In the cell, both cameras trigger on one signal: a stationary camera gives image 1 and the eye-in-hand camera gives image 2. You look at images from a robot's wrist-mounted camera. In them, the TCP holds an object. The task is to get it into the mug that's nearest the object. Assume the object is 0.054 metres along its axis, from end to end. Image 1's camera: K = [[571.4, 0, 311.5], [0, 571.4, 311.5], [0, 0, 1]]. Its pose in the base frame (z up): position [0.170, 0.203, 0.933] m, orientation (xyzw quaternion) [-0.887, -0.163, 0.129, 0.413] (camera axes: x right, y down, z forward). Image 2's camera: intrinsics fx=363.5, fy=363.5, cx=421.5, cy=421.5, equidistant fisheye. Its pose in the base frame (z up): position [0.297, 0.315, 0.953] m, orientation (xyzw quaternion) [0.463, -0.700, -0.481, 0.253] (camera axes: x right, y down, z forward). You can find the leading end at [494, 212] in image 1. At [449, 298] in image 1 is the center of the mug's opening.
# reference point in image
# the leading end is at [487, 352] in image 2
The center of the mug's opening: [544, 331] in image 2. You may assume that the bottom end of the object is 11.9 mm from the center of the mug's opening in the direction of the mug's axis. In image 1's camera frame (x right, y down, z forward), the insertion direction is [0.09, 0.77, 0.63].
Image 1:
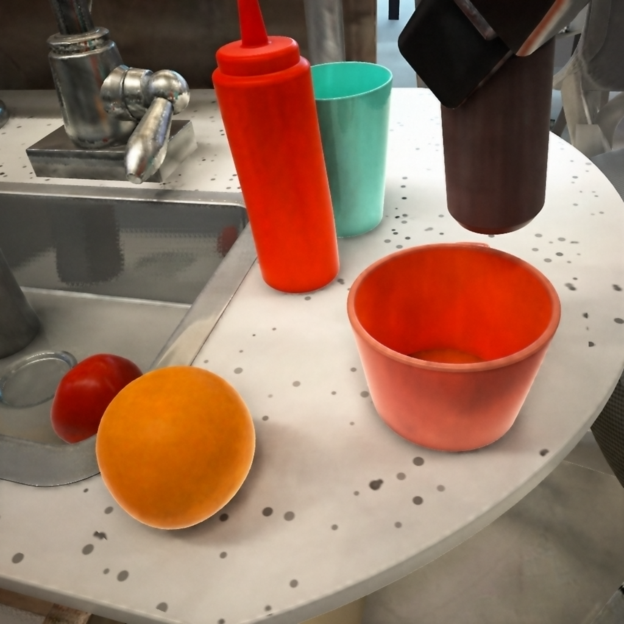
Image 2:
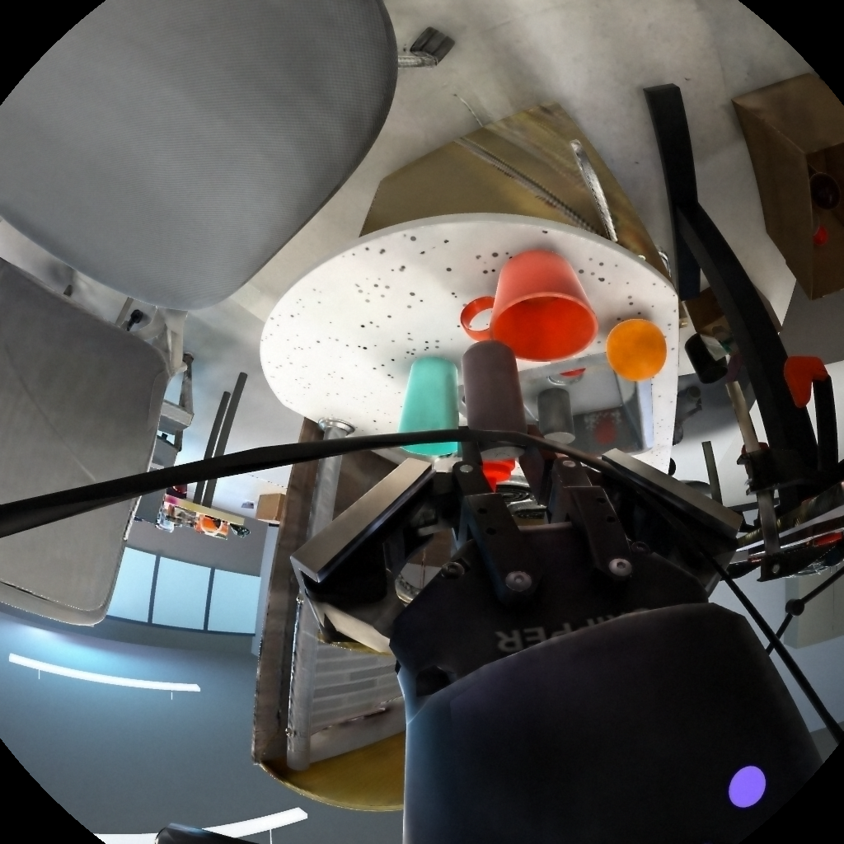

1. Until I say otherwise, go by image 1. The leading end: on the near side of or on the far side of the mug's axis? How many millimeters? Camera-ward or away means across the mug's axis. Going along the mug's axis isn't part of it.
Far side, 28 mm
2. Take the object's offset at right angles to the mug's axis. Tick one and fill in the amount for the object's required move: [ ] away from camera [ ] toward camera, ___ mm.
Toward camera, 28 mm
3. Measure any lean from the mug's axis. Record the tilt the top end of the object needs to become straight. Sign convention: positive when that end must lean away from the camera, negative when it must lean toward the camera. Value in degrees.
5°
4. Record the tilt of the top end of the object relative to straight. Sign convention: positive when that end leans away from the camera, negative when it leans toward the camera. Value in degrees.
-5°
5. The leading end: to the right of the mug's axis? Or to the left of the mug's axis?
Right
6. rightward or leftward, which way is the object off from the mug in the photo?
rightward
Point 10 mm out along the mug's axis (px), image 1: [451, 268]
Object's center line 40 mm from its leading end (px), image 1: [494, 80]
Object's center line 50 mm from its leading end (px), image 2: [499, 445]
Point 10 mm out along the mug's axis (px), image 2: [545, 347]
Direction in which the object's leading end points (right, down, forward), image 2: [-0.04, -0.92, 0.38]
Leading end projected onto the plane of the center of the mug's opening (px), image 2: [487, 334]
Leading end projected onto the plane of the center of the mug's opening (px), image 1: [490, 245]
